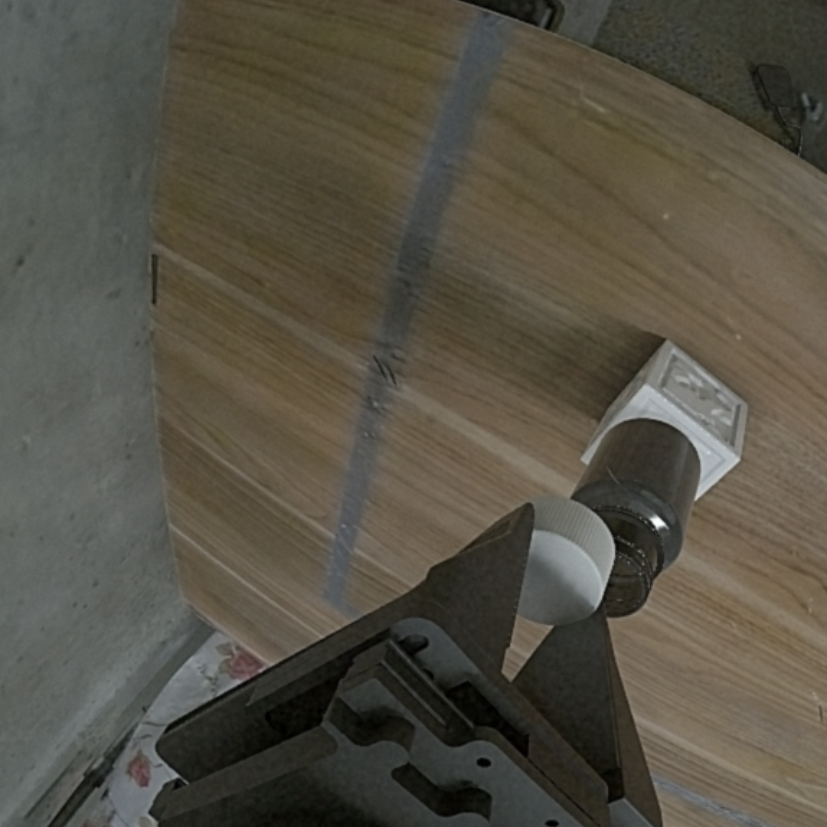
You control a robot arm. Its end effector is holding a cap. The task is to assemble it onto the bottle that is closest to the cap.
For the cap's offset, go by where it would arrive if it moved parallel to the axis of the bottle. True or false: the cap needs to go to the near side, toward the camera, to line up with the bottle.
False
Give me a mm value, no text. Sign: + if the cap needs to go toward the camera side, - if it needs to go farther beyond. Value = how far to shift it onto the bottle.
-13.4
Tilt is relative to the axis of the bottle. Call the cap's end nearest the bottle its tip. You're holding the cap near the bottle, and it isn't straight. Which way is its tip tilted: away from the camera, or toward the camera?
away
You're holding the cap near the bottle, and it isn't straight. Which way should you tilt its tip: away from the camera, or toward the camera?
toward
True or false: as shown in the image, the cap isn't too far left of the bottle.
False
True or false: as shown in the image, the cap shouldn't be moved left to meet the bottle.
True
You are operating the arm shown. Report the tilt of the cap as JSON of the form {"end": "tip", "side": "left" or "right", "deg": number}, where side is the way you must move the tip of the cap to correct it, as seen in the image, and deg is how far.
{"end": "tip", "side": "right", "deg": 3}
